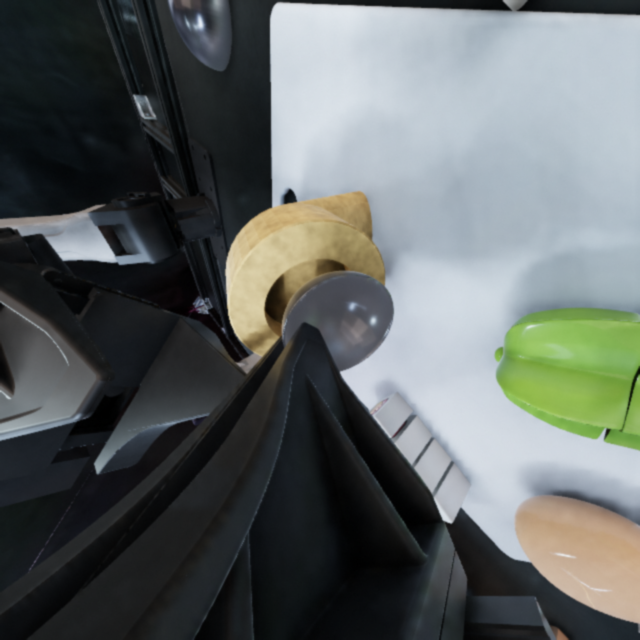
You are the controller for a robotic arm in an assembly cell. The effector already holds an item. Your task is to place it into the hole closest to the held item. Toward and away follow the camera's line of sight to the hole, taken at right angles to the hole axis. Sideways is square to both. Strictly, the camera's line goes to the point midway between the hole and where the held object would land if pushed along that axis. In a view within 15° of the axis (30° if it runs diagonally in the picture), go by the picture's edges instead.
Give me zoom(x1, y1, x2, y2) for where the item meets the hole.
zoom(240, 210, 460, 430)
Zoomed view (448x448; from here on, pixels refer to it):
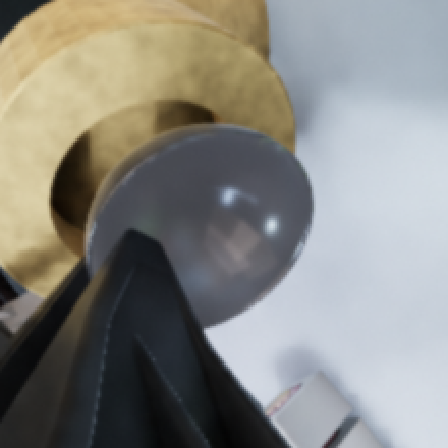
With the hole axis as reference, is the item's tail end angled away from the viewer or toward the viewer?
toward
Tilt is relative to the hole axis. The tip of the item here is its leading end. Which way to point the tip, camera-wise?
Toward the camera.
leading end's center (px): (168, 188)
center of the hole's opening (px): (152, 195)
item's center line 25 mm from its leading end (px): (205, 242)
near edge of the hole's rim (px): (101, 116)
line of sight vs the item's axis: 34°
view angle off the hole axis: 39°
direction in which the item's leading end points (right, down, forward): [-0.31, -0.53, 0.79]
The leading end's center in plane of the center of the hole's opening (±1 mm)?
yes
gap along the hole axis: 0.7 mm
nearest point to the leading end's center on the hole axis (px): (153, 196)
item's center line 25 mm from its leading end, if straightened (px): (208, 248)
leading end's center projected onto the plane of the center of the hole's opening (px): (167, 187)
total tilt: 5°
